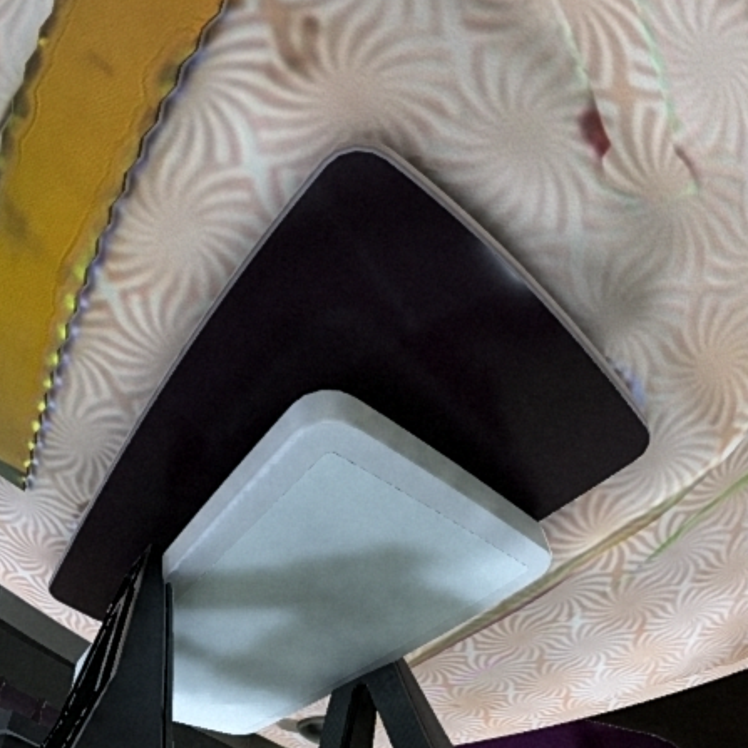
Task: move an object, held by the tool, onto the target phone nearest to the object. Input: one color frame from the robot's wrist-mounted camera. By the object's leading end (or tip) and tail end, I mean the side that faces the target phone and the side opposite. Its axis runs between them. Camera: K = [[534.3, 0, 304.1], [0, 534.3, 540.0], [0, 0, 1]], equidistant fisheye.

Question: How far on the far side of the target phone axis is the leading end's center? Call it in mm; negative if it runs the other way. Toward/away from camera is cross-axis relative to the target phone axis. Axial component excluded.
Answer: 14.4

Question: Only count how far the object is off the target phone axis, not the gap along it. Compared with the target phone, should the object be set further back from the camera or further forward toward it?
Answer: Further forward

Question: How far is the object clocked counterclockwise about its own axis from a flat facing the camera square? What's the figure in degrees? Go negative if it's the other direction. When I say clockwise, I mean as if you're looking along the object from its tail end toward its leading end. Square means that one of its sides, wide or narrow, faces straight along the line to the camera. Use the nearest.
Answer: -33

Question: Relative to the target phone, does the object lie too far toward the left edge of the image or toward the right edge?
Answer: It lies too far toward the right edge.

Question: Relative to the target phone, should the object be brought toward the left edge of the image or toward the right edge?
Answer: It should be brought toward the left edge.

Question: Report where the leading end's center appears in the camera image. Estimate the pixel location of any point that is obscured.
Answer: [265, 616]

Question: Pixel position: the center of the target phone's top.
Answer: [271, 539]

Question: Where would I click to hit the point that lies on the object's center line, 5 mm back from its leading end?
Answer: [265, 636]

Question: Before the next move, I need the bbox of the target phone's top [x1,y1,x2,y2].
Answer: [41, 123, 666, 688]

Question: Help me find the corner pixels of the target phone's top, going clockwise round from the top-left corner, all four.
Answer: [351, 123], [666, 446], [246, 688], [41, 594]

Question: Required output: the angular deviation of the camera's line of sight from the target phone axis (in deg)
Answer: 51°

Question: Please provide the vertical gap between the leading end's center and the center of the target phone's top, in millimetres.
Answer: 10.1 mm

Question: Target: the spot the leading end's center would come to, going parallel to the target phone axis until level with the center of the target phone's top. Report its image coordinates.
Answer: [272, 579]

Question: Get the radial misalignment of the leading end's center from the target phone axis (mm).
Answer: 14.6 mm
